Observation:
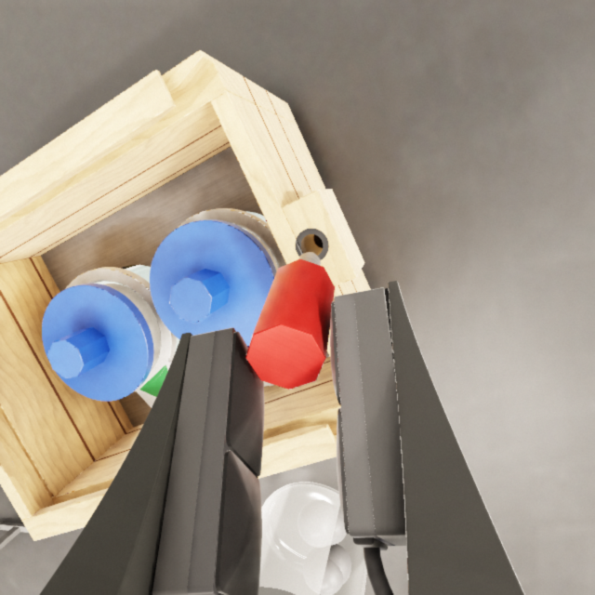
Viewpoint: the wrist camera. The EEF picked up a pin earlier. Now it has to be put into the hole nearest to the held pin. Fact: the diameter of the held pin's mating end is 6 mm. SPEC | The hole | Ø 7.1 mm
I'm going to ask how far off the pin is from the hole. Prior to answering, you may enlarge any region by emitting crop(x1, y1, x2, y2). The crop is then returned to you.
crop(250, 210, 380, 340)
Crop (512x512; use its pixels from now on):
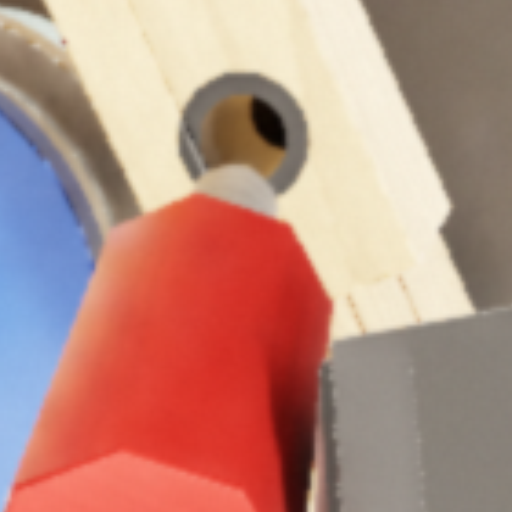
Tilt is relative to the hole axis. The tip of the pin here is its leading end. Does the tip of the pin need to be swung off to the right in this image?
Yes.
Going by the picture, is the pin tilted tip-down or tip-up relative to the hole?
tip-up
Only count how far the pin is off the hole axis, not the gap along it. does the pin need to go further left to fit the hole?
yes
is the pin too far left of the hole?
no
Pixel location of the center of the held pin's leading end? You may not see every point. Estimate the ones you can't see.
x=239, y=182
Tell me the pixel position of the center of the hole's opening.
x=242, y=139
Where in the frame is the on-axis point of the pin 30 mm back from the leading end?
x=182, y=407
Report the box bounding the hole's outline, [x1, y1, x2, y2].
[199, 94, 286, 183]
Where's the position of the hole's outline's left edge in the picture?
x=198, y=138
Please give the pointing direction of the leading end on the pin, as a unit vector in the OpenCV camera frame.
[0.13, -0.49, 0.86]
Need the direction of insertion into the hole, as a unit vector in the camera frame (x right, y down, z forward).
[0.24, -0.24, 0.94]
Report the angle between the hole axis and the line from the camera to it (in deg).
15°
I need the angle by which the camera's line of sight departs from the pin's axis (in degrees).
25°
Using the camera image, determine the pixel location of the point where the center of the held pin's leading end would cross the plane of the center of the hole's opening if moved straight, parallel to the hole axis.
x=296, y=140
